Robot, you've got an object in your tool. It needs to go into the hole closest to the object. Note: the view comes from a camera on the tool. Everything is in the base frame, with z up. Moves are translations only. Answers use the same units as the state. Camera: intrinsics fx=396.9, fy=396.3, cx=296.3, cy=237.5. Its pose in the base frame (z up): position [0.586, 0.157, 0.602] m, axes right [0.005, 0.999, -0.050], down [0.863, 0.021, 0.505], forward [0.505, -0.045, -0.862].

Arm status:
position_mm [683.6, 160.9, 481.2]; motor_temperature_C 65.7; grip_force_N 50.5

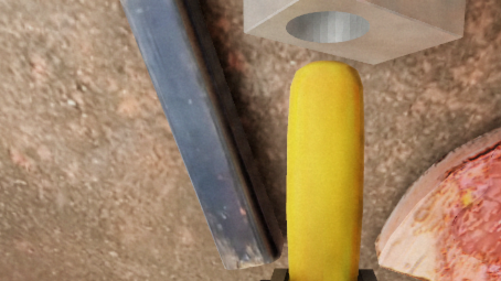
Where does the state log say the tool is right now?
[683.6, 160.9, 481.2]
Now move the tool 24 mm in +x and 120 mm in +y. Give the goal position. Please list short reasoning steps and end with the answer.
Now at [683.6, 160.9, 481.2]
Move by [24.0, 120.0, 0.0]
x: 683.6 + 24.0 = 707.6
y: 160.9 + 120.0 = 280.9
z: 481.2 + 0.0 = 481.2
So: [707.6, 280.9, 481.2]
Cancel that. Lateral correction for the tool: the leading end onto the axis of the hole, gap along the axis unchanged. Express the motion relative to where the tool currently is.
[0.9, 0.0, -2.2]
